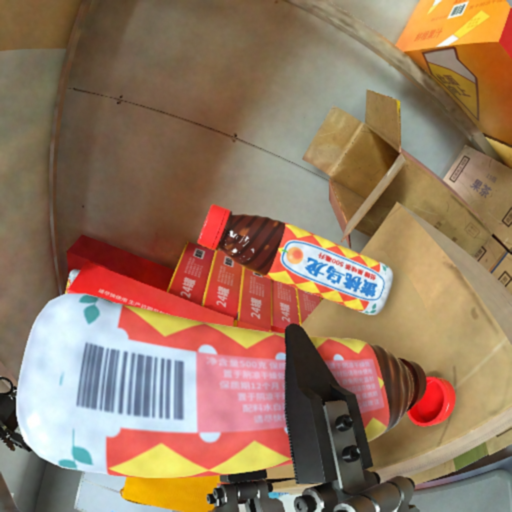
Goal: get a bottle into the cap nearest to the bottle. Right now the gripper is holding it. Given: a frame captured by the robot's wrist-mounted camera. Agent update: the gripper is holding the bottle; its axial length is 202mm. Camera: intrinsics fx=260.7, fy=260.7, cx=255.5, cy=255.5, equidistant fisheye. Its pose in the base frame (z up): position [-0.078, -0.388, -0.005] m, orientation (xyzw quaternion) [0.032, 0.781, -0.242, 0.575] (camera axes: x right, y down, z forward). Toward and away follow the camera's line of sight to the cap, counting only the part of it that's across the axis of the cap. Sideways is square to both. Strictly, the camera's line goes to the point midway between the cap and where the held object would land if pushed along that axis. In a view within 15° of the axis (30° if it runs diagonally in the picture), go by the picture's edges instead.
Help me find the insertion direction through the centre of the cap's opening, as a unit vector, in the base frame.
[0.00, 0.00, -1.00]

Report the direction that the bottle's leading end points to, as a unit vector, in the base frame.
[0.12, -0.17, -0.98]

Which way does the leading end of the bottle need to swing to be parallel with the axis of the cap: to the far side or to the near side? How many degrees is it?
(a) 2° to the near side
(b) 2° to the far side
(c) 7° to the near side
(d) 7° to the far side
c

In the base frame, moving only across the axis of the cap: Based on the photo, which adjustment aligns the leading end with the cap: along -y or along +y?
+y

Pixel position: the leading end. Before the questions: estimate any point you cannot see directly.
[405, 384]

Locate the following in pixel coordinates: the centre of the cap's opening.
[425, 401]

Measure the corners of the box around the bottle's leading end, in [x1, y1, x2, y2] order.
[387, 360, 426, 407]

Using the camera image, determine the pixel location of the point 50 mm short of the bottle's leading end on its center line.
[359, 393]

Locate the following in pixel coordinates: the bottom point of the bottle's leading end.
[404, 407]

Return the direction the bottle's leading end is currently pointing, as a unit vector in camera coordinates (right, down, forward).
[0.89, 0.22, 0.39]

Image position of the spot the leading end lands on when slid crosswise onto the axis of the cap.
[401, 401]

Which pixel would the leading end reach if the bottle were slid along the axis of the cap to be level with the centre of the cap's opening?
[429, 385]

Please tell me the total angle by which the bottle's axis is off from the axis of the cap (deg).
12°
